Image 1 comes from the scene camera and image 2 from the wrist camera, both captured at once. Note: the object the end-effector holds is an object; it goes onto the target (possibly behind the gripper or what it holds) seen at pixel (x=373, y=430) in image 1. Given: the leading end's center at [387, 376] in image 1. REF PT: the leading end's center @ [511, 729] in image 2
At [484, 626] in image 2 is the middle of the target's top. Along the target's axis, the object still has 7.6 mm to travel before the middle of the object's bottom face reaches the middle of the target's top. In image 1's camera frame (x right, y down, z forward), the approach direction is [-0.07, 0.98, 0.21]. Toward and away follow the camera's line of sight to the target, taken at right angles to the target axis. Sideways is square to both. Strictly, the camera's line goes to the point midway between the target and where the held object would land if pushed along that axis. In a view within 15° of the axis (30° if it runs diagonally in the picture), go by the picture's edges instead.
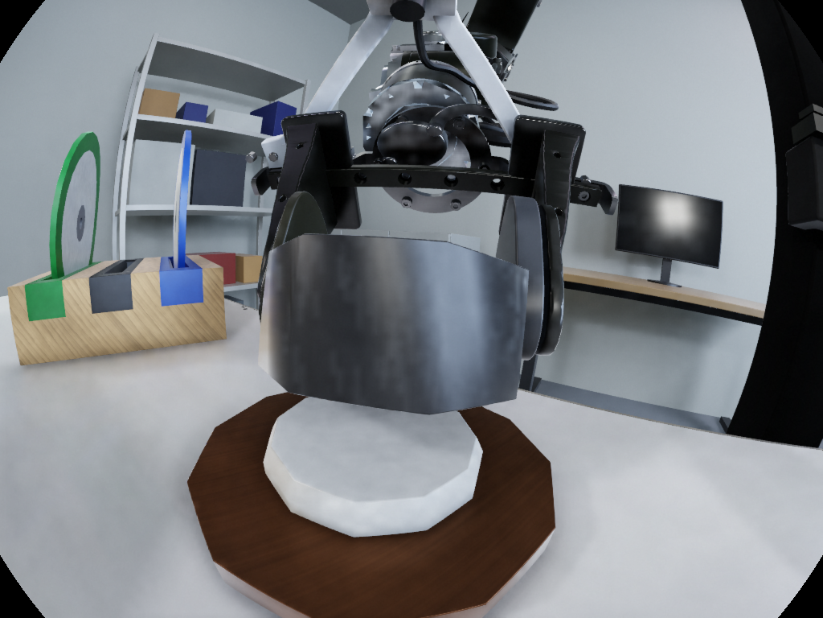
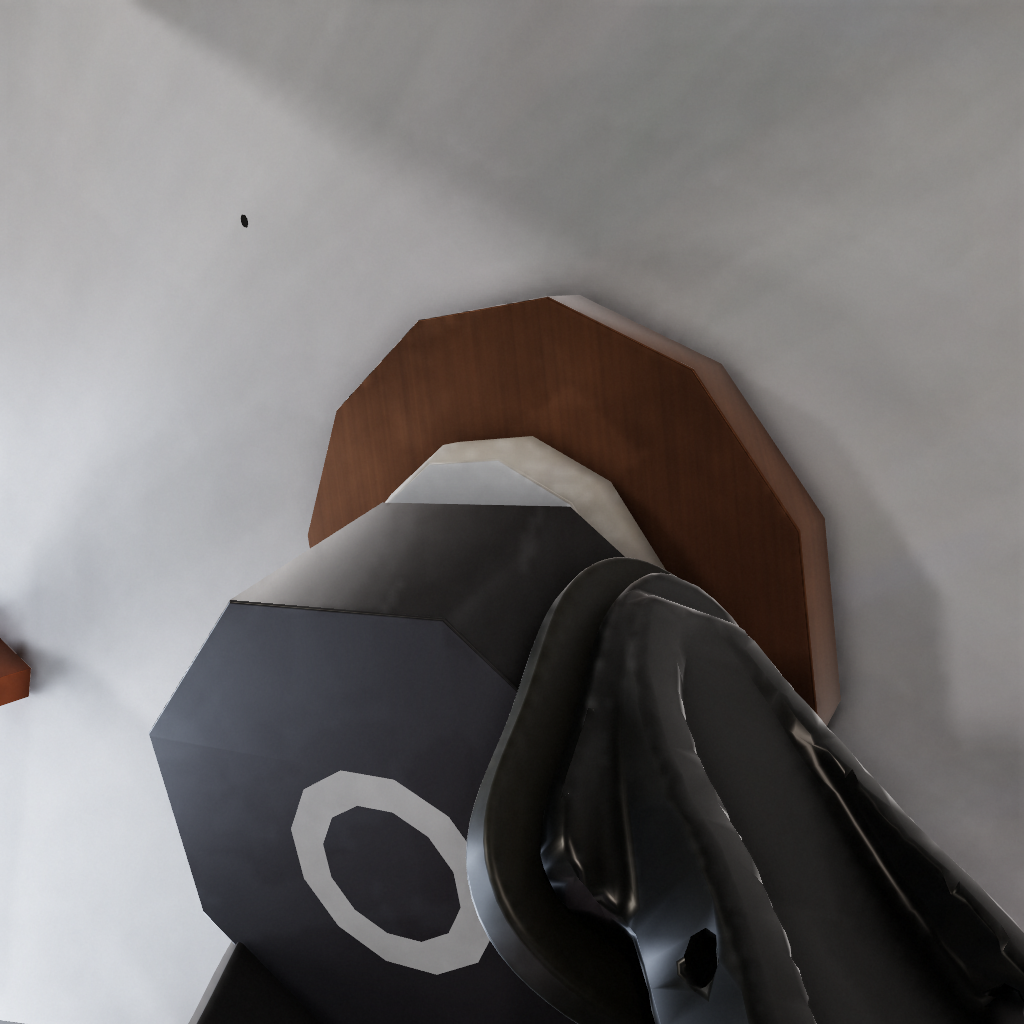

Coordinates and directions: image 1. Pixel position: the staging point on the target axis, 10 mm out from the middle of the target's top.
[374, 391]
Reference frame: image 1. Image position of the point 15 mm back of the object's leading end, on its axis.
[393, 317]
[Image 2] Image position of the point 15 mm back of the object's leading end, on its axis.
[452, 800]
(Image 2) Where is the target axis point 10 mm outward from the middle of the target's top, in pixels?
[435, 647]
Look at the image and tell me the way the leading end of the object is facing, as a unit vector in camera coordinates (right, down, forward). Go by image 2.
[0.45, -0.36, 0.82]
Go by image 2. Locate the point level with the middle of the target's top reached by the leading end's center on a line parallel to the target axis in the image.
[547, 708]
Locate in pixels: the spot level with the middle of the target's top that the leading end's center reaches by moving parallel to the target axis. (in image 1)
[386, 402]
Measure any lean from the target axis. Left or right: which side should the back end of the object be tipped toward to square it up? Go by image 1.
Left
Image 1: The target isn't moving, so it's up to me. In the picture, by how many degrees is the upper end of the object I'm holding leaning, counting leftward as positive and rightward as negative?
-3°
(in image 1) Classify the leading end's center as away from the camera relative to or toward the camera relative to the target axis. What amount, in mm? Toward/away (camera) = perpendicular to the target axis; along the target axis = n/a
13.5 mm away
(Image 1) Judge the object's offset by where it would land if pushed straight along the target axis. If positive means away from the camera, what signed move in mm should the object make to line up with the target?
-13.5 mm
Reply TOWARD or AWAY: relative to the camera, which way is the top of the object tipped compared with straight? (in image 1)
AWAY
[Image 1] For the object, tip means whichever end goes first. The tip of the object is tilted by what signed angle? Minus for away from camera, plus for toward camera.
+13°
